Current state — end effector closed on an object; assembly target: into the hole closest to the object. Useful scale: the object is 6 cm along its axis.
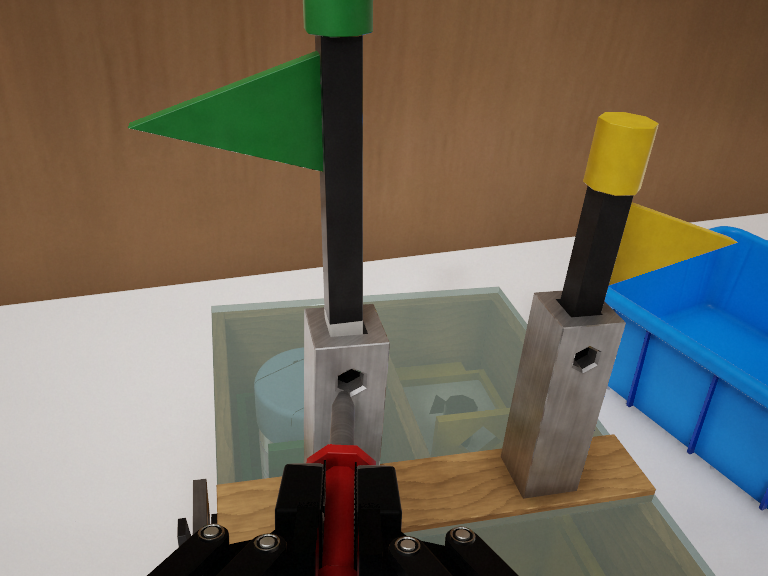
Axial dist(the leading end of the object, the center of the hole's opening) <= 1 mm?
yes
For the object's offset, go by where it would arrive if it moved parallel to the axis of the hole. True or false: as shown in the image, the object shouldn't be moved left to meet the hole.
True
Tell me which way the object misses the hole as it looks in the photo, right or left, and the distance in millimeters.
Left, 2.8 millimeters
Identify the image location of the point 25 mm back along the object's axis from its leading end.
(341,463)
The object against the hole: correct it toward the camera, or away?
toward the camera
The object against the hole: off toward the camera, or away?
away
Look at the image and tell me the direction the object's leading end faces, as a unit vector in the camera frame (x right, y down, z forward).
[-0.03, -0.51, 0.86]
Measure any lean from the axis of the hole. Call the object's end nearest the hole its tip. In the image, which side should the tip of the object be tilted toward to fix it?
Left
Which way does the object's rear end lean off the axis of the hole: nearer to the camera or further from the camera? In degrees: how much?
nearer, 3°
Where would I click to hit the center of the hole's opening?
(351,382)
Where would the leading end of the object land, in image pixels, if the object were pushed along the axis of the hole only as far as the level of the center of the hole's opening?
(343,392)
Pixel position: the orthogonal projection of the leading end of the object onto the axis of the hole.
(351,384)
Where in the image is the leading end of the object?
(343,395)
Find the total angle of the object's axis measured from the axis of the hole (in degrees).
12°
